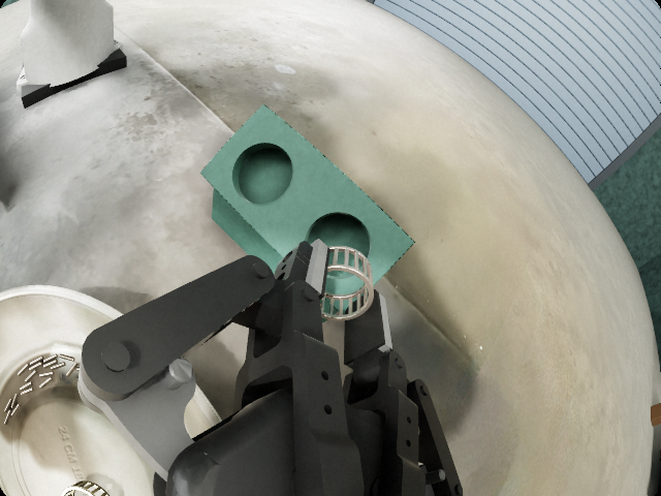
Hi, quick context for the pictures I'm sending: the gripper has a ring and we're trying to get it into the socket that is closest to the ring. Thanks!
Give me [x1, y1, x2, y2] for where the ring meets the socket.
[250, 200, 430, 380]
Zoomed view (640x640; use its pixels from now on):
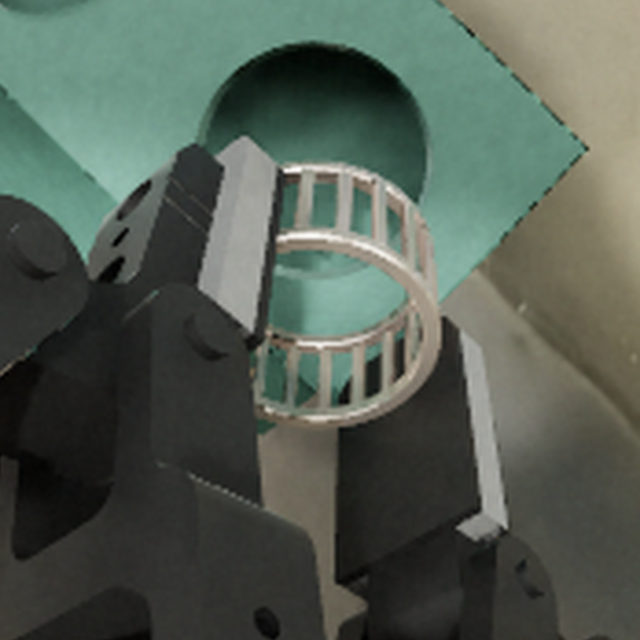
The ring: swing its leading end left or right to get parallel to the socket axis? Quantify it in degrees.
2° left
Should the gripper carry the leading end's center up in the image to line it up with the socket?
yes
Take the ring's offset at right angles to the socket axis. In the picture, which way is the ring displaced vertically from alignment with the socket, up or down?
Down
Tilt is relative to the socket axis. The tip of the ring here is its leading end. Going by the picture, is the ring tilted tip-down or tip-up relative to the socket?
tip-up
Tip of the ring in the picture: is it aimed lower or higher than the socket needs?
higher
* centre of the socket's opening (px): (313, 161)
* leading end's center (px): (318, 259)
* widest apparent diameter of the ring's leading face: 231 px
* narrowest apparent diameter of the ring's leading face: 186 px
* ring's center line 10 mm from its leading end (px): (315, 302)
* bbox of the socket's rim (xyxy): [194, 42, 432, 280]
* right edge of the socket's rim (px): (432, 161)
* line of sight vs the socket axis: 2°
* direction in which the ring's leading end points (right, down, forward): [0.07, -0.51, 0.85]
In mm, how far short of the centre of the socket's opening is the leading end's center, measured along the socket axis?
Hard to tell from nearly end-on: roughly 12 to 29 mm. A look from the side would help.
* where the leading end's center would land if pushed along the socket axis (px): (320, 245)
